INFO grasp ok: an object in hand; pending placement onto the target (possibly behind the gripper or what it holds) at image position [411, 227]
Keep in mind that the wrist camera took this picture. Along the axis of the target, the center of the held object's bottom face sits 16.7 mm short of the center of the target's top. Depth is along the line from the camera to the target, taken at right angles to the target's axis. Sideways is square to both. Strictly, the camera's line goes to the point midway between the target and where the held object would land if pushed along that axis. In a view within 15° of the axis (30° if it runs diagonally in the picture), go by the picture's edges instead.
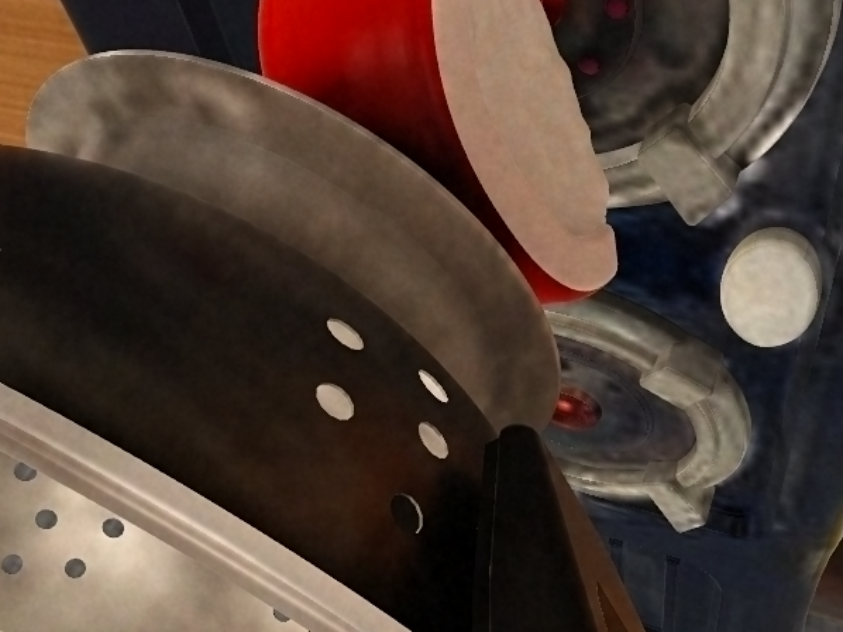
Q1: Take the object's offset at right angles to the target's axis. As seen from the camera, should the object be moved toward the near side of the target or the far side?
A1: far
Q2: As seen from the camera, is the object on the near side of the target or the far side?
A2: near
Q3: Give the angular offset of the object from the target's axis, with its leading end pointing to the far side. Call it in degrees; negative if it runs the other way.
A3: -1
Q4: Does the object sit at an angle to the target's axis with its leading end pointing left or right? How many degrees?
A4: 1° right
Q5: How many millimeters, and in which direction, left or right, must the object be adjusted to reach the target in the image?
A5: 8.3 mm, right
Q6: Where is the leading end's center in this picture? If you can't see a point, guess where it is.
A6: (288, 287)
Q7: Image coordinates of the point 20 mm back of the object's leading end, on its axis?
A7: (185, 447)
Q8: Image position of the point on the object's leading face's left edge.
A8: (29, 132)
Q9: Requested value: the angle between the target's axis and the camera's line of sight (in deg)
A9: 55
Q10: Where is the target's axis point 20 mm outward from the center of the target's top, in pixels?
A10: (336, 362)
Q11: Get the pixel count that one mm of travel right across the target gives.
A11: 8.6
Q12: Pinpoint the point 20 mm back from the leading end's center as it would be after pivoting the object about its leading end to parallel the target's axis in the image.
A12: (188, 448)
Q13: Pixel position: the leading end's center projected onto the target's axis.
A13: (350, 338)
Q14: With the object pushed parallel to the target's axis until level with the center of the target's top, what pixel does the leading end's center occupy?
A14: (357, 177)
